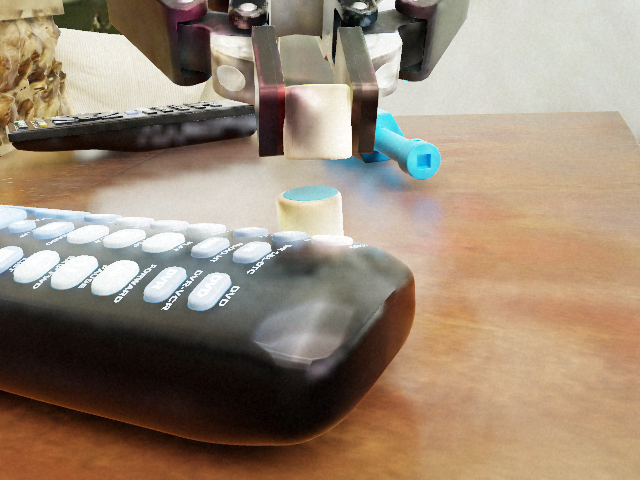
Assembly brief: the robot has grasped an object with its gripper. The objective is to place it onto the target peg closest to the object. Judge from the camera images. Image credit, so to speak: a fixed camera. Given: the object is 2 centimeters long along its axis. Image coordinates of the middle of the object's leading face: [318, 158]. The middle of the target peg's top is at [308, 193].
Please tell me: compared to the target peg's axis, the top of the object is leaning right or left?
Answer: Right
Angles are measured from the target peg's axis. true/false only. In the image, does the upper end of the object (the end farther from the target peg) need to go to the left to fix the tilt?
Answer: true
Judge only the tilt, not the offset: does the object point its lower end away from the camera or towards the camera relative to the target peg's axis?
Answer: Towards
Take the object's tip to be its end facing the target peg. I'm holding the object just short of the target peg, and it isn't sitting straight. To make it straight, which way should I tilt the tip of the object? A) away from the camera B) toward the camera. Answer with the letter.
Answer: A
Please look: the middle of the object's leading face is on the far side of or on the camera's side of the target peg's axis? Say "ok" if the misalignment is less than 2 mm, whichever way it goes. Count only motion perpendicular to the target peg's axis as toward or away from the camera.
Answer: ok
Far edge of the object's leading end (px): [317, 157]
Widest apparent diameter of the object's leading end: 67 px
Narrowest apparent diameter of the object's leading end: 3 px
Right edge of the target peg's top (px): [340, 191]
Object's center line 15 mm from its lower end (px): [316, 102]
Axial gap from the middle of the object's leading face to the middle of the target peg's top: 9.8 mm
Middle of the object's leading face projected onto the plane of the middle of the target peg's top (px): [320, 193]
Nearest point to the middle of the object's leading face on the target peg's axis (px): [305, 158]
